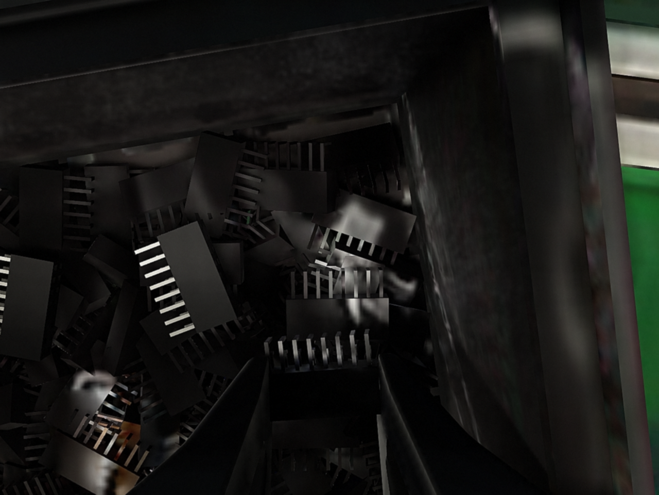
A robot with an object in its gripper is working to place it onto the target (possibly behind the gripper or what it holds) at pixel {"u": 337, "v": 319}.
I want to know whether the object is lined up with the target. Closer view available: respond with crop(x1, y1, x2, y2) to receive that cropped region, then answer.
crop(190, 245, 440, 495)
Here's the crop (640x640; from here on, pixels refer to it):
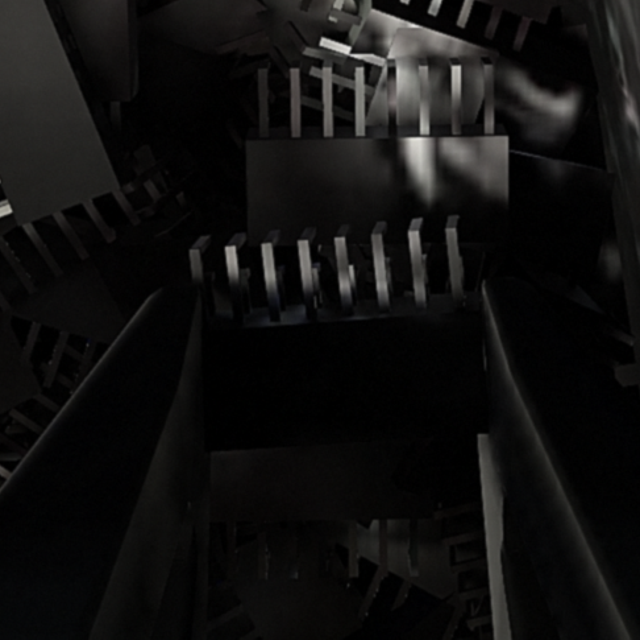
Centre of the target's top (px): [377, 191]
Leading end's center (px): [339, 322]
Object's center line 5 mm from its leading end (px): [330, 343]
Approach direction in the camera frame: [0.00, -0.13, 0.99]
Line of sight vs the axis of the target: 14°
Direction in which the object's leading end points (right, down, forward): [0.11, -0.09, 0.99]
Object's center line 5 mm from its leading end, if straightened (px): [338, 346]
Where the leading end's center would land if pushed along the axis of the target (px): [341, 269]

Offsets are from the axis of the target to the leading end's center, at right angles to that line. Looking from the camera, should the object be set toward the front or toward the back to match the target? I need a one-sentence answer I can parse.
It should be set toward the front.

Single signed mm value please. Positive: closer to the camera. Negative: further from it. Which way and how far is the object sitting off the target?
-6.3

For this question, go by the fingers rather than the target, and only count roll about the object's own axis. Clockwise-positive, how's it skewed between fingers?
-5°

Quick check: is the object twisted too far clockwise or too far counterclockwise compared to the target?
counterclockwise

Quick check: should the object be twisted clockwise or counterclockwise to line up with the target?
clockwise

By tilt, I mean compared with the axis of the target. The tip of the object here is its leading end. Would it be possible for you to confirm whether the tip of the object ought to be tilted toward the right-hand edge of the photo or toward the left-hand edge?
It ought to be tilted toward the left-hand edge.

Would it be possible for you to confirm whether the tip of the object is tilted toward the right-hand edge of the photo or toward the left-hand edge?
It is tilted toward the right-hand edge.
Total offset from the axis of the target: 0.69 cm
